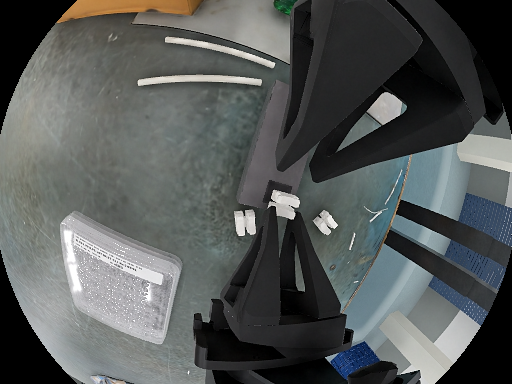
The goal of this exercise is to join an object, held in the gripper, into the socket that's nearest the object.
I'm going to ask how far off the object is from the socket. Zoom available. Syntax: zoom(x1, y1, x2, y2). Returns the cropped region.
zoom(230, 160, 330, 260)
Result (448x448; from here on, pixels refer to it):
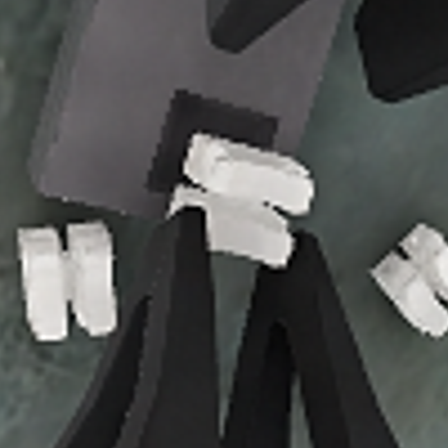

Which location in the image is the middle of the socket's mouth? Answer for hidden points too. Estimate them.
(213, 153)

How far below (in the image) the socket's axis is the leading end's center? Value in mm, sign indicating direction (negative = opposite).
6

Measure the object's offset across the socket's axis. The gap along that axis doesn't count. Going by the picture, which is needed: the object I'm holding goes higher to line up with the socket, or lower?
higher

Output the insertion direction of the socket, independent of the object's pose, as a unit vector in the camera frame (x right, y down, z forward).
[-0.20, -0.23, 0.95]

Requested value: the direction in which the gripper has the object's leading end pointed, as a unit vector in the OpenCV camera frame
[-0.19, -0.25, 0.95]

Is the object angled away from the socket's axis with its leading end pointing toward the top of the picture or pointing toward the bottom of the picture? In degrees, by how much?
Up, 1 degree

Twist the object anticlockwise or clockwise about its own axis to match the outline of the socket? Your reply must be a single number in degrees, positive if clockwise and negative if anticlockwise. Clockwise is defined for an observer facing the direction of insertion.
0

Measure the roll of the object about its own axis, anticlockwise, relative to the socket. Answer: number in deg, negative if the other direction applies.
0

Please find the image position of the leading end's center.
(228, 189)

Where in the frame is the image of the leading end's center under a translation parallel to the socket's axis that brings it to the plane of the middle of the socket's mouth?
(223, 185)

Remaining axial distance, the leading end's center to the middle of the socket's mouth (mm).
3 mm

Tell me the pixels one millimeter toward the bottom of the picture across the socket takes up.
5.4
